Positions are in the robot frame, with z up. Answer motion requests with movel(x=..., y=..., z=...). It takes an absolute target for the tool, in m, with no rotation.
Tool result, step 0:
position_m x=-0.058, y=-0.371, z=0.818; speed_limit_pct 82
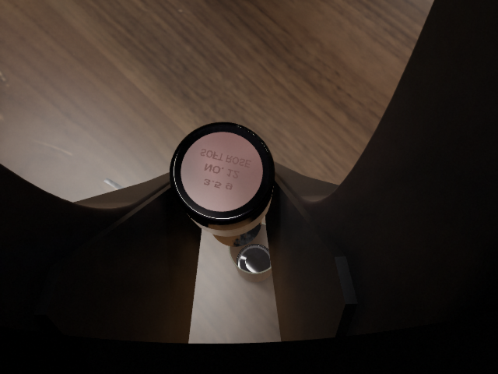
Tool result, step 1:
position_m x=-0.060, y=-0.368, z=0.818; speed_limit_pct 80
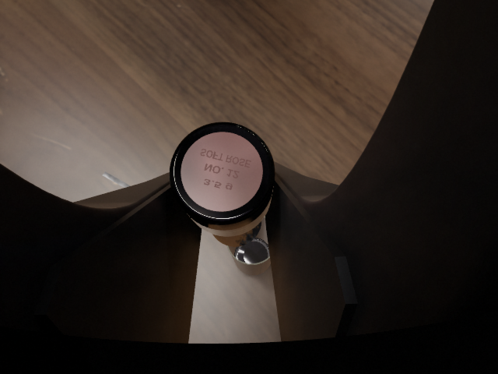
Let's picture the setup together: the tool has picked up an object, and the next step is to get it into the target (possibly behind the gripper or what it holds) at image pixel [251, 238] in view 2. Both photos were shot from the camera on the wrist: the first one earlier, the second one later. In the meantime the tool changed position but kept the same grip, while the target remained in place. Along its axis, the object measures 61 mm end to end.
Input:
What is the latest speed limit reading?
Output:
80%

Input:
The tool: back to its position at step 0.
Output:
movel(x=-0.058, y=-0.371, z=0.818)
